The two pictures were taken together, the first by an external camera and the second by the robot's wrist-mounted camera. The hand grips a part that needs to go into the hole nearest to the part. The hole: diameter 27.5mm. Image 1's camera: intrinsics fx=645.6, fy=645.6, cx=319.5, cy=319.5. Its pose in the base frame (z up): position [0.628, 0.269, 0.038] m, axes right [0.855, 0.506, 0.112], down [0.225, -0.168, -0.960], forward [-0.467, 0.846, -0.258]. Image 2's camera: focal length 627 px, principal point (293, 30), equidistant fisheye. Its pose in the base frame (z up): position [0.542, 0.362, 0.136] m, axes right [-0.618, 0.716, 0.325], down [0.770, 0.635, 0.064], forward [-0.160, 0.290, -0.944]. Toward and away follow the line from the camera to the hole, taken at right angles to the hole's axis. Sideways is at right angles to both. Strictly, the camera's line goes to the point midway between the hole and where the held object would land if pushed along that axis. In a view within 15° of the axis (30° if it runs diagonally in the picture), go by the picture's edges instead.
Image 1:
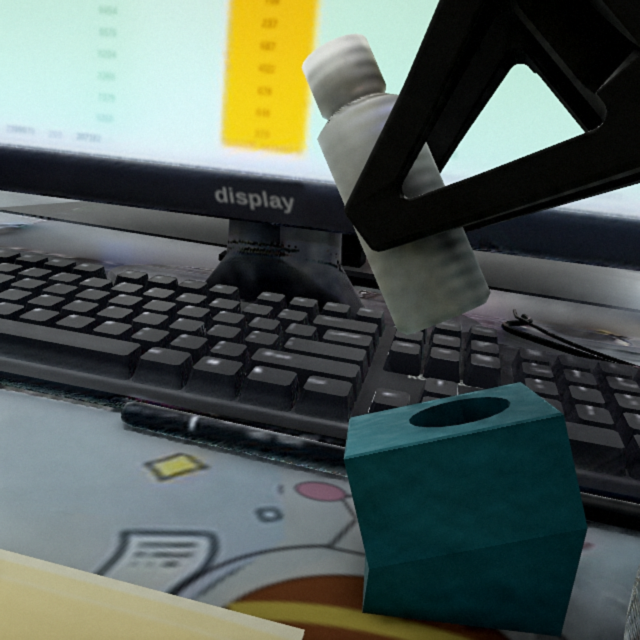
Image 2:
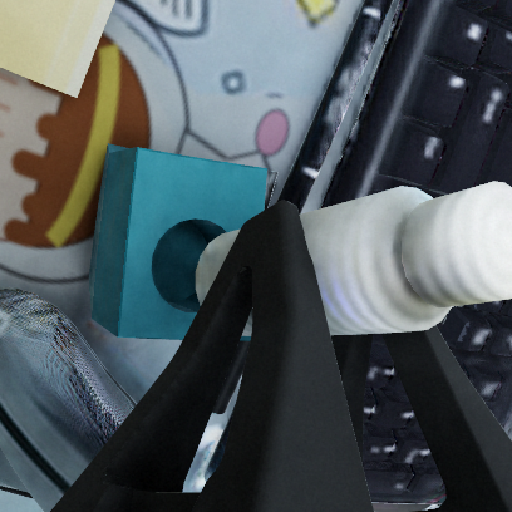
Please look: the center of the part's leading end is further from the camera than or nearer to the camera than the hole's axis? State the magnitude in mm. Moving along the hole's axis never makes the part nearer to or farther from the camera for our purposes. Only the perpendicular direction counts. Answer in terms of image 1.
further, 0.4 mm

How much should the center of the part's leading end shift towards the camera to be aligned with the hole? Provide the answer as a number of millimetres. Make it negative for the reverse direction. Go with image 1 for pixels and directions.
+0.4

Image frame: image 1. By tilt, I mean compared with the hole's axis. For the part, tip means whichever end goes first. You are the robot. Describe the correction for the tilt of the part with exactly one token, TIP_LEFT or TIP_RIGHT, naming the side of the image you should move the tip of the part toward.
TIP_LEFT

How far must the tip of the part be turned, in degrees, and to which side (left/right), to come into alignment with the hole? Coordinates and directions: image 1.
10 degrees, left

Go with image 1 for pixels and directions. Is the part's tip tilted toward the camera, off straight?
Yes.

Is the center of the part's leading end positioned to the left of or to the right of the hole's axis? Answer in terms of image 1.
right
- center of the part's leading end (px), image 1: (446, 318)
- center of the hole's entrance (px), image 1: (458, 411)
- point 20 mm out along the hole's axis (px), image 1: (443, 340)
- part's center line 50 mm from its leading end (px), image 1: (374, 150)
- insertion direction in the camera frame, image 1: [0.22, 0.97, 0.06]
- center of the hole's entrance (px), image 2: (196, 266)
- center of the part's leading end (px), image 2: (238, 283)
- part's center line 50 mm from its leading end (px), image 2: (380, 263)
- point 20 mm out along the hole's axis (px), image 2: (228, 273)
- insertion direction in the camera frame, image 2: [-0.54, 0.24, 0.81]
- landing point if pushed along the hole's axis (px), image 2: (197, 273)
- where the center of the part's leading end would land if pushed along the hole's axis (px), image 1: (465, 409)
